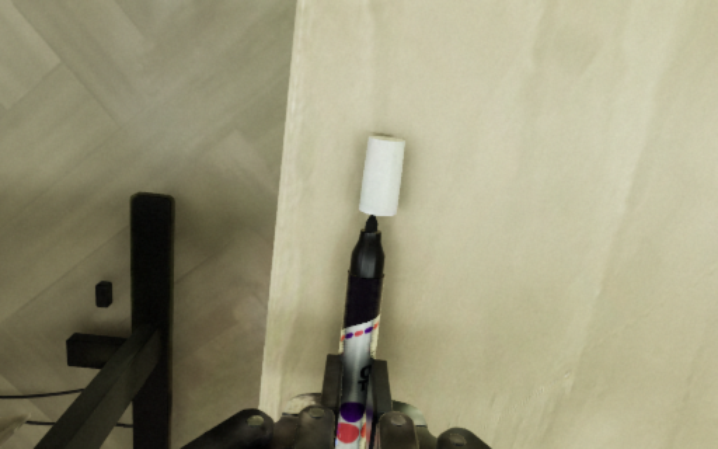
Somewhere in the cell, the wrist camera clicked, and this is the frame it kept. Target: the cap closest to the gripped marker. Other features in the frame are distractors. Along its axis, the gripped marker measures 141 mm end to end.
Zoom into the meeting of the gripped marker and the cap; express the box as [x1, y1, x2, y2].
[310, 170, 460, 320]
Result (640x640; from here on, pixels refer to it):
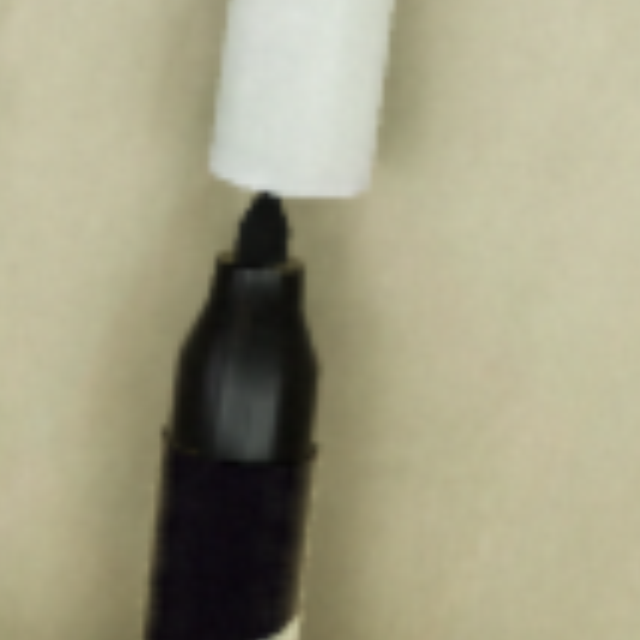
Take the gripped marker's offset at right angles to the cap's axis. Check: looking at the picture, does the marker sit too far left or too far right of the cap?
Too far left
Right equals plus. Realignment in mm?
1.7 mm
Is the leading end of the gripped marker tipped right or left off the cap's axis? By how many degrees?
left, 1°
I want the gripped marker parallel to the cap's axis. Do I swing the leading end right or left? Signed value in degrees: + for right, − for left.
1
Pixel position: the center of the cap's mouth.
x=289, y=174
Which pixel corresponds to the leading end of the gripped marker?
x=268, y=191
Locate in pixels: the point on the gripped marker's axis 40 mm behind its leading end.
x=221, y=608
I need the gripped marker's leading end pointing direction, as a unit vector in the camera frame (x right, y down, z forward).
[0.10, -0.97, -0.22]
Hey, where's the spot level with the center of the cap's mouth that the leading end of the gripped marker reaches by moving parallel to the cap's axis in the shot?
x=270, y=176
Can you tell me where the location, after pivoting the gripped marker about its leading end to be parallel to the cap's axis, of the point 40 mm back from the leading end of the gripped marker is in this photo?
x=217, y=595
